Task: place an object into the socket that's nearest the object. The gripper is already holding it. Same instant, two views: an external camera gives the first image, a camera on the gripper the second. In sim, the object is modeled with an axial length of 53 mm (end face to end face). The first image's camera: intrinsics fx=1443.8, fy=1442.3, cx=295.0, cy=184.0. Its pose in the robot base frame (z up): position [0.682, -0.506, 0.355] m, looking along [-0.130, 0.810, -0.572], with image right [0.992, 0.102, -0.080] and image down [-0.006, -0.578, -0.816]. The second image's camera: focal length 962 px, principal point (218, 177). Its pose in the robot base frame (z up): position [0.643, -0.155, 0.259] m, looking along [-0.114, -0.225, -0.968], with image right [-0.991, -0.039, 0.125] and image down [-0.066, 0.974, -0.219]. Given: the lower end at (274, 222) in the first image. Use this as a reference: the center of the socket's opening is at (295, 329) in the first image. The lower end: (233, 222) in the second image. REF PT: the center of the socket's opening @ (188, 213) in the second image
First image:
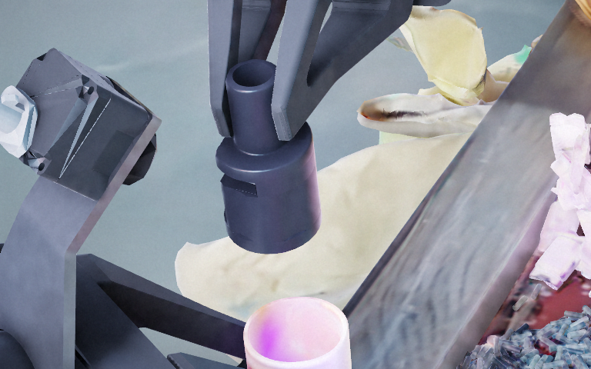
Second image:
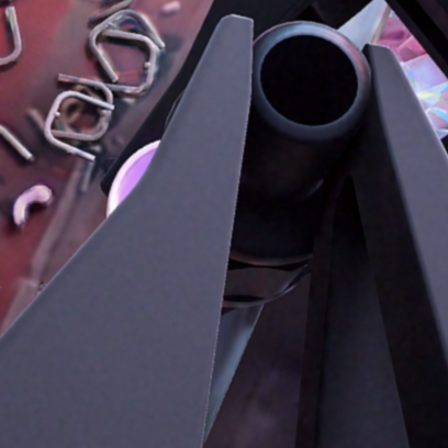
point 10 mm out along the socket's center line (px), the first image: (293, 303)
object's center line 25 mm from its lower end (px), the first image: (264, 155)
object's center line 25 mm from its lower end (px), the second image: (262, 168)
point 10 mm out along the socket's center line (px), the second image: (193, 203)
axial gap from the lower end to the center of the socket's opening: 33.5 mm
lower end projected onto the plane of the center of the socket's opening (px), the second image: (208, 252)
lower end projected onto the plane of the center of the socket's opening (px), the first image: (284, 313)
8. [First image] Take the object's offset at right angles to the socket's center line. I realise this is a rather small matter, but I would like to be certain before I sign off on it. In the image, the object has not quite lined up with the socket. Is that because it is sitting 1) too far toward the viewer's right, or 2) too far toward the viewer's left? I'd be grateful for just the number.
2
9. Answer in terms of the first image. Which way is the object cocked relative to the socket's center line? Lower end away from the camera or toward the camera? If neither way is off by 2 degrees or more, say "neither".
away
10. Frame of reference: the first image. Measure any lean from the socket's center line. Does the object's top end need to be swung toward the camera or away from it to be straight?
The top end needs to be swung away from the camera.
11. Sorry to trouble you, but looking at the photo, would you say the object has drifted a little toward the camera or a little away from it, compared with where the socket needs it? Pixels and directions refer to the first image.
away
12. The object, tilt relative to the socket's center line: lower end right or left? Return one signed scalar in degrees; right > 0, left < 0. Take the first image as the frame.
1
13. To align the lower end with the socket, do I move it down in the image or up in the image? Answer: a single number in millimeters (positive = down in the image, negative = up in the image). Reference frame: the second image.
-7.5
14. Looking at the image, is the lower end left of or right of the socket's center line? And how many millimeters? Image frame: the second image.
4.0 mm right
